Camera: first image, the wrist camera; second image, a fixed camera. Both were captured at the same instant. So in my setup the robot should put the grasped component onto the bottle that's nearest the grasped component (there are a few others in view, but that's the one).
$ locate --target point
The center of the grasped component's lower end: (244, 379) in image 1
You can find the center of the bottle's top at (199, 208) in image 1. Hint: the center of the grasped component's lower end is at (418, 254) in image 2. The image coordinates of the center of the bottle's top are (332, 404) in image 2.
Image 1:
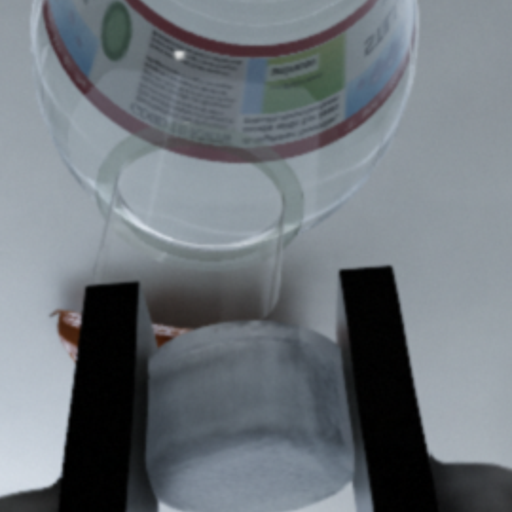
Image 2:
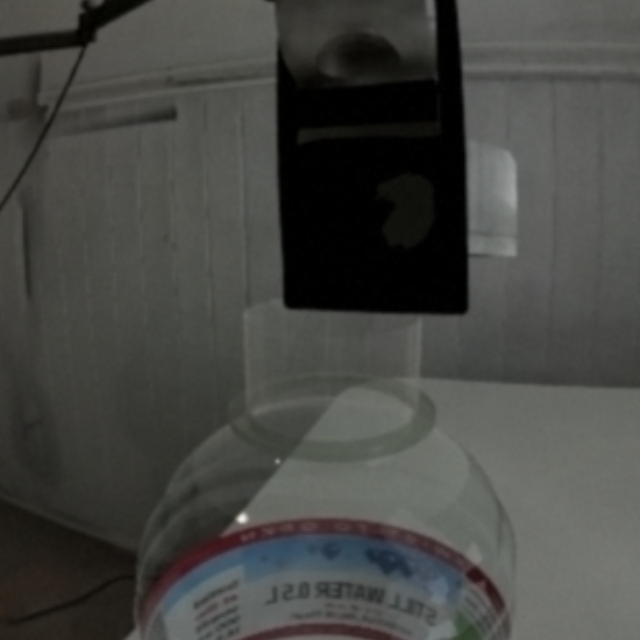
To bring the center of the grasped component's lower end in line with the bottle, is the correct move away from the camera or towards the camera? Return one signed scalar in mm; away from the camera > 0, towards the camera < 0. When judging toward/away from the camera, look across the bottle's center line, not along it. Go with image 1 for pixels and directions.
-10.1
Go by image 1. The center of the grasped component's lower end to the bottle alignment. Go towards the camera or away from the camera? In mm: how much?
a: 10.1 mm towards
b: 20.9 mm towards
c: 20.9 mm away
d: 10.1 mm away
a
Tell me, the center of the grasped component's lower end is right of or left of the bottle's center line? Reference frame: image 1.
Right
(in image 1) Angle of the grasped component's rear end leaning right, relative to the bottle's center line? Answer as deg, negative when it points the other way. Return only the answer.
8
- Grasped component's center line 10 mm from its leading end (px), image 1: (249, 447)
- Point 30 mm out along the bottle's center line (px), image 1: (169, 394)
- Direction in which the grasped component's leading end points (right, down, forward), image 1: [-0.07, -0.78, 0.62]
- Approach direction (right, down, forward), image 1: [0.08, -0.78, 0.62]
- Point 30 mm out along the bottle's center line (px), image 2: (331, 191)
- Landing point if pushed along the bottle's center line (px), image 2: (414, 389)
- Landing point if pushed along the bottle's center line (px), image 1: (256, 260)
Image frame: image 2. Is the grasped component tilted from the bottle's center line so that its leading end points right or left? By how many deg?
1° left
